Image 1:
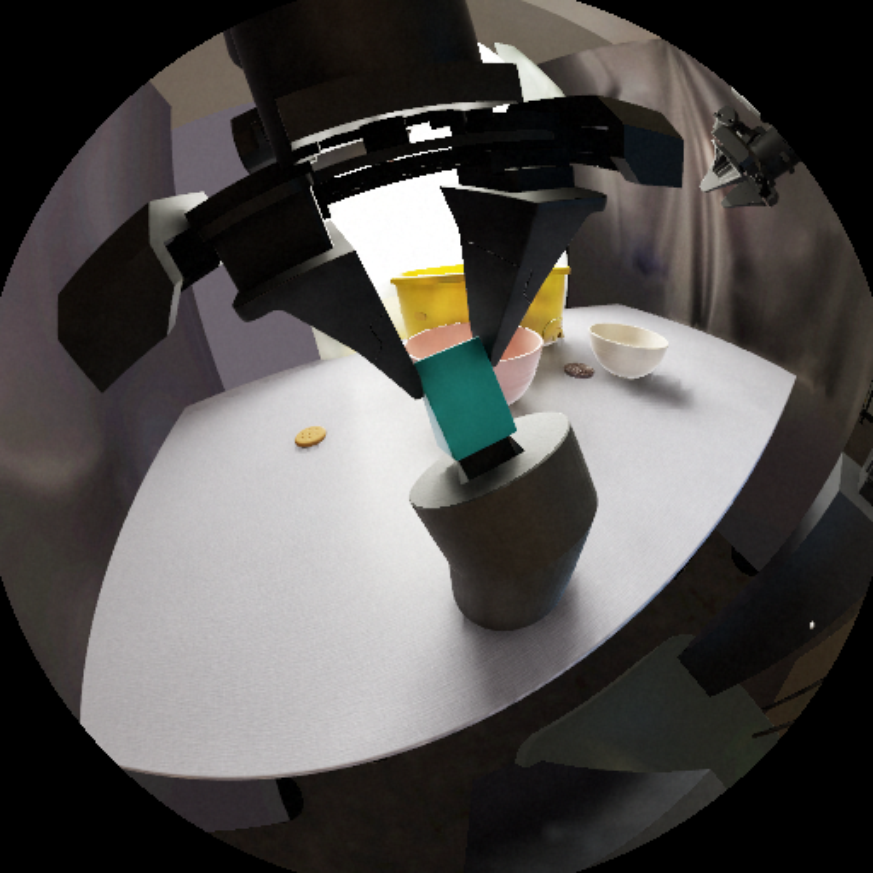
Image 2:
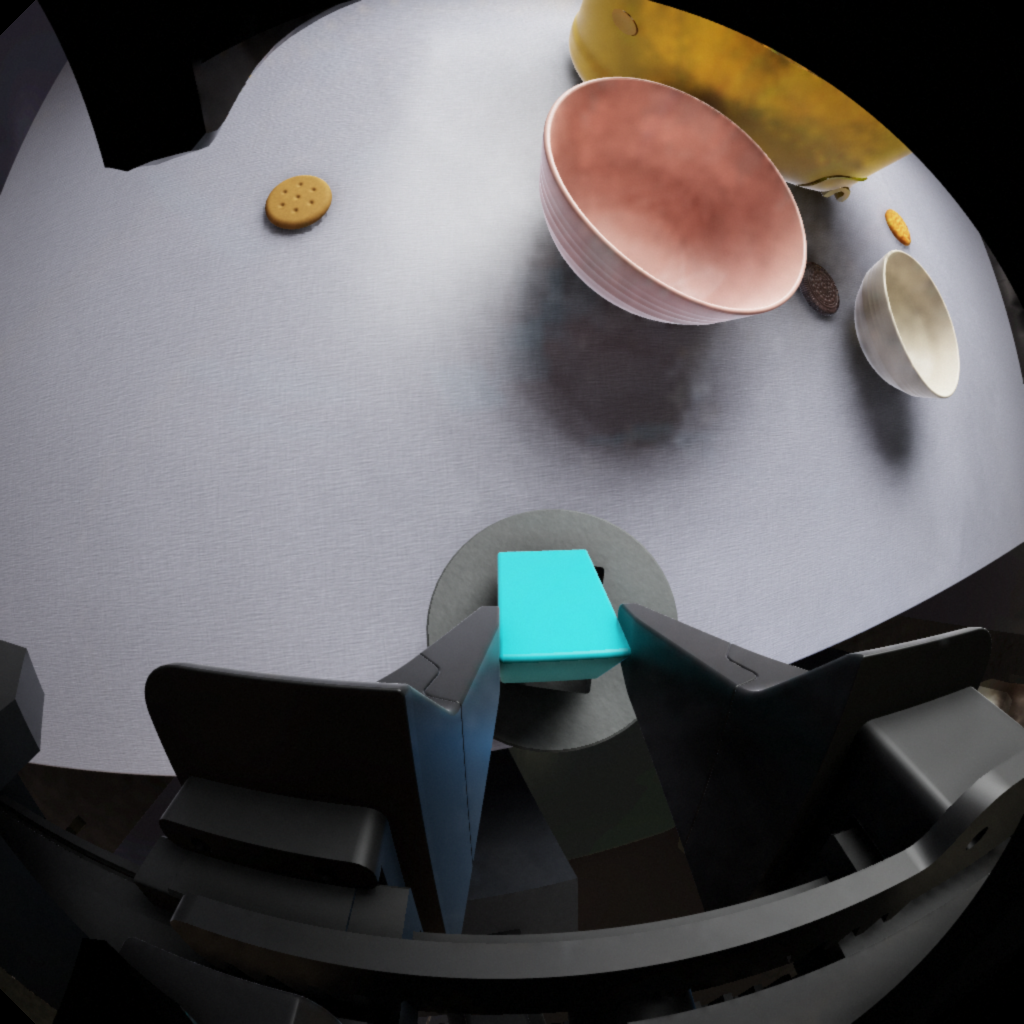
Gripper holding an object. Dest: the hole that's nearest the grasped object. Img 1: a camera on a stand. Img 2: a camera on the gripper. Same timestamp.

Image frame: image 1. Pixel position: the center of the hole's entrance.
(485, 454)
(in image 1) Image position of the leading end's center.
(473, 440)
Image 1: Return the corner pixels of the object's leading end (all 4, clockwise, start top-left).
(437, 447), (486, 424), (518, 431), (455, 462)
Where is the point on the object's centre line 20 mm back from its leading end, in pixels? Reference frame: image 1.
(456, 399)
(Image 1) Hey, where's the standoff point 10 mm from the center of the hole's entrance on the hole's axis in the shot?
(476, 435)
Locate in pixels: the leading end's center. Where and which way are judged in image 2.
(546, 614)
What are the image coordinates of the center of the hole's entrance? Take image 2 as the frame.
(552, 623)
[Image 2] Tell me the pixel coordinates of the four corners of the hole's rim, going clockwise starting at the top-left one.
(518, 556), (604, 567), (589, 694), (495, 680)
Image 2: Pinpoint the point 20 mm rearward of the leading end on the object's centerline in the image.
(552, 594)
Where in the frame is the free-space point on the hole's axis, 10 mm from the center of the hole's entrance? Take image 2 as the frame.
(552, 615)
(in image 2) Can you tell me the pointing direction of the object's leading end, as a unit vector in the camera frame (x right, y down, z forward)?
[-0.01, 0.46, 0.89]
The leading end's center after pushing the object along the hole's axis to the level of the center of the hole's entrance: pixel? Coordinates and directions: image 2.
(546, 621)
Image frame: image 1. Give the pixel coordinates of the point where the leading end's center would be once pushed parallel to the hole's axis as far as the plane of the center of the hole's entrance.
(481, 455)
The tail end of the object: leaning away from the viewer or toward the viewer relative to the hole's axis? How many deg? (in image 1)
Away, 1 degree
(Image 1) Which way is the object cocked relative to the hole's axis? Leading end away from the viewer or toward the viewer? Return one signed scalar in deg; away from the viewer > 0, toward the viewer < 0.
-1
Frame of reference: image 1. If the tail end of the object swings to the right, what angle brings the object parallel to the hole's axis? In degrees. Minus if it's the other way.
-5
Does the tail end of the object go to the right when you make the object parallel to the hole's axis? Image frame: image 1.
No
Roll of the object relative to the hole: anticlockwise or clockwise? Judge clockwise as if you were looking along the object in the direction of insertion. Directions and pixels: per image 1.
Anticlockwise
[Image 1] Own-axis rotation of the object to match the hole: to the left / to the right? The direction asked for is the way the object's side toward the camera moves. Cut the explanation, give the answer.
Left
